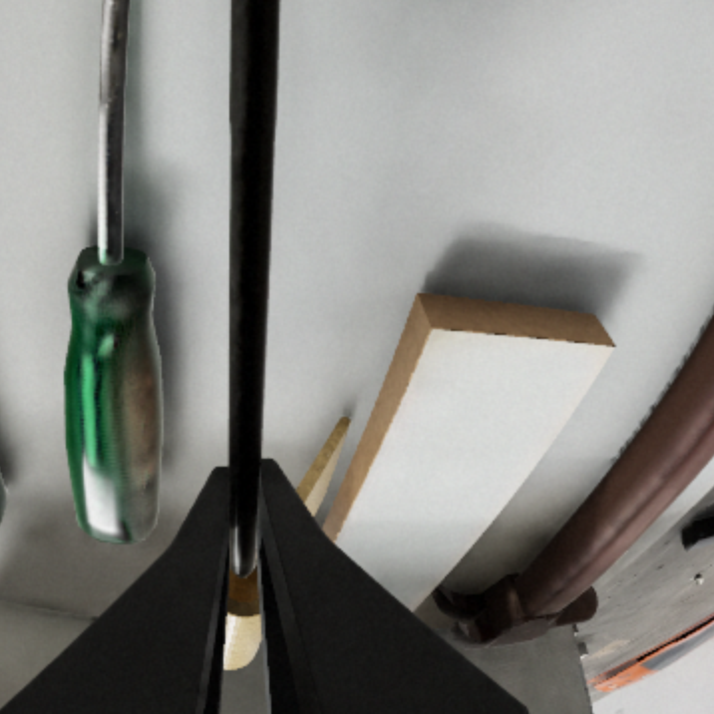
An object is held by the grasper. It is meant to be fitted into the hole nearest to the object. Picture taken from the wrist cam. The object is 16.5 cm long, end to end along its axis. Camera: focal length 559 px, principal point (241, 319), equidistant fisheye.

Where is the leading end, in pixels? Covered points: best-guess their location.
(241, 575)
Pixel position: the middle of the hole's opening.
(243, 584)
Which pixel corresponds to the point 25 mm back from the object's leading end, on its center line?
(243, 507)
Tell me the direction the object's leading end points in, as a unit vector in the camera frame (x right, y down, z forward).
[-0.01, 0.88, 0.47]
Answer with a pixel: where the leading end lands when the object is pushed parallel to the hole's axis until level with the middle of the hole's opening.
(241, 578)
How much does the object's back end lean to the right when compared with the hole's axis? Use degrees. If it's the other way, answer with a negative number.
-6.5
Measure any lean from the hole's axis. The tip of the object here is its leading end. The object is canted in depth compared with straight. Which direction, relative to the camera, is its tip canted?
Toward the camera
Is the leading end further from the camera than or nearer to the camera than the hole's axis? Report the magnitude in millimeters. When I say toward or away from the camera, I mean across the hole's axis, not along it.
1.4 mm further
